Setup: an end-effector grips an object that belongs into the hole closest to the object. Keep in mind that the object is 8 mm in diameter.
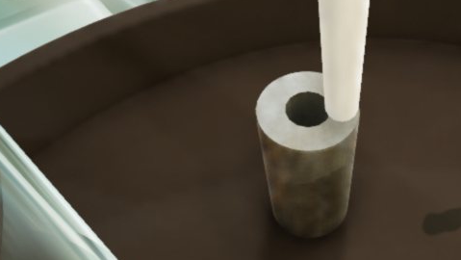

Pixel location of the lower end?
[341, 106]
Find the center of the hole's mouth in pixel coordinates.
[308, 108]
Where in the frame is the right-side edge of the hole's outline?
[331, 109]
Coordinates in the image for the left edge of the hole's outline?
[284, 108]
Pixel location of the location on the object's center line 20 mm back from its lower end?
[342, 61]
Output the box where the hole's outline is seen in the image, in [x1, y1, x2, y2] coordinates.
[285, 91, 330, 127]
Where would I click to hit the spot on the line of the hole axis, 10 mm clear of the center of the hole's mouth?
[307, 79]
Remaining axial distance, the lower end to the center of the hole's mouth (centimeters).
0.32 cm
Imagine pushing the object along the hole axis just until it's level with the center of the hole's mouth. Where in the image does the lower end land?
[341, 114]
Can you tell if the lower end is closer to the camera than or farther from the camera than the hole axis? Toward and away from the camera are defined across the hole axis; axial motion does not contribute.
Closer
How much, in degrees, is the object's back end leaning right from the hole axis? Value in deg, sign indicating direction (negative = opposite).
-2
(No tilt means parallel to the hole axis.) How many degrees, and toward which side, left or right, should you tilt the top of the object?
2 degrees, right
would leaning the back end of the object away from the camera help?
yes
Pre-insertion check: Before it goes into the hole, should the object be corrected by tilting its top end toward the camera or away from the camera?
Its top end should be tilted 15° away from the camera.
